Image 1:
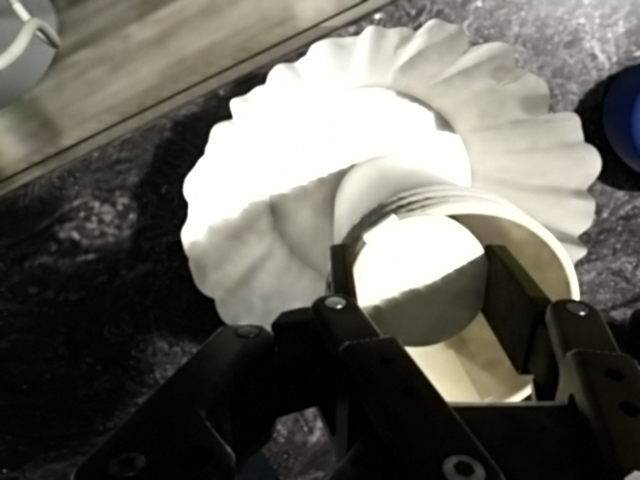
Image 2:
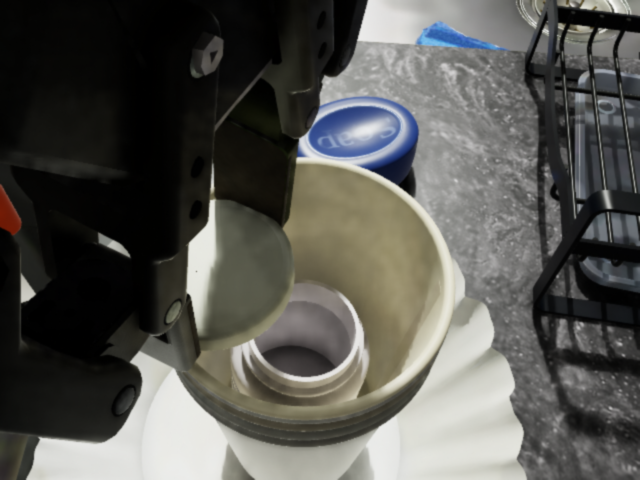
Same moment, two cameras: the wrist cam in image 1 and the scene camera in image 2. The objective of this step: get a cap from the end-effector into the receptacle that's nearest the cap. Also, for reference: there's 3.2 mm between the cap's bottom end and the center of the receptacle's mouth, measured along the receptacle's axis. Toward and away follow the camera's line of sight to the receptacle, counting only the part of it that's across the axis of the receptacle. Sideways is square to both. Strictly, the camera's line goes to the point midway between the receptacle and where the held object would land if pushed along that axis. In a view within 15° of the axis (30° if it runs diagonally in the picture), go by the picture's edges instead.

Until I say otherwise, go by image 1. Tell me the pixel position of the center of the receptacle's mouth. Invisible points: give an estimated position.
(456, 324)

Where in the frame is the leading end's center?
(415, 276)

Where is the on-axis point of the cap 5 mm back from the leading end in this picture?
(418, 282)

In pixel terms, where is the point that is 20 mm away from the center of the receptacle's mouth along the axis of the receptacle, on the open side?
(474, 357)

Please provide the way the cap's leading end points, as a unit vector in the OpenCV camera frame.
[-0.02, -0.32, 0.95]

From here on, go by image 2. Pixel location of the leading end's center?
(215, 278)

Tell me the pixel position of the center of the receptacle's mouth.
(306, 270)

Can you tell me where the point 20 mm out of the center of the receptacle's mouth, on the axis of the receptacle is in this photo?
(308, 230)

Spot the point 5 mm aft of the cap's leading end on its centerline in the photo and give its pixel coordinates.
(212, 268)

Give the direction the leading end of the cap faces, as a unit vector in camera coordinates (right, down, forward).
[0.02, 0.55, 0.83]

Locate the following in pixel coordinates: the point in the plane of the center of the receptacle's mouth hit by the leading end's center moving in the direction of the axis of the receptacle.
(216, 284)

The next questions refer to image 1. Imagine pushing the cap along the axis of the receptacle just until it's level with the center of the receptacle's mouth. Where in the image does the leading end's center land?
(413, 272)

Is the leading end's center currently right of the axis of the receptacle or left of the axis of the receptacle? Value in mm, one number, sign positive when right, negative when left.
-4.3

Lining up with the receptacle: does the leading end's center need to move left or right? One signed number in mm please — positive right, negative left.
4.3

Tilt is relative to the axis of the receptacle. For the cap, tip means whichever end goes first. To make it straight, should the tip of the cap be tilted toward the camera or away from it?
The tip should be tilted 3.2° toward the camera.

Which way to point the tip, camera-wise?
Toward the camera.

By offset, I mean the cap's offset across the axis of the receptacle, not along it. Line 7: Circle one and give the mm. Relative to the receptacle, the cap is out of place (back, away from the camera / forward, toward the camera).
Forward, toward the camera, 25.0 mm

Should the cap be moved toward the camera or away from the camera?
away from the camera
